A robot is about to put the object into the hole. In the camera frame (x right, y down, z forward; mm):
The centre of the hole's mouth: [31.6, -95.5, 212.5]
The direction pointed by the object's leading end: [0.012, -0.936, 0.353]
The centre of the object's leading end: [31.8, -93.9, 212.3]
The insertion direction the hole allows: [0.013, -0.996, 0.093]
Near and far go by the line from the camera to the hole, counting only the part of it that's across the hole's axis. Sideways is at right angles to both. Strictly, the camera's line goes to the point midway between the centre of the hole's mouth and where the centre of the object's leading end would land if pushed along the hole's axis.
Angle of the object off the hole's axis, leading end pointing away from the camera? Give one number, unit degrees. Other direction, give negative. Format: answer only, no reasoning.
15

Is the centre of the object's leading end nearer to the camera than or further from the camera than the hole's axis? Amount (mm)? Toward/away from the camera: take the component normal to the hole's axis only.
0.0 mm

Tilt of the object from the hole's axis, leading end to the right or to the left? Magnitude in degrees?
Left, 2 deg
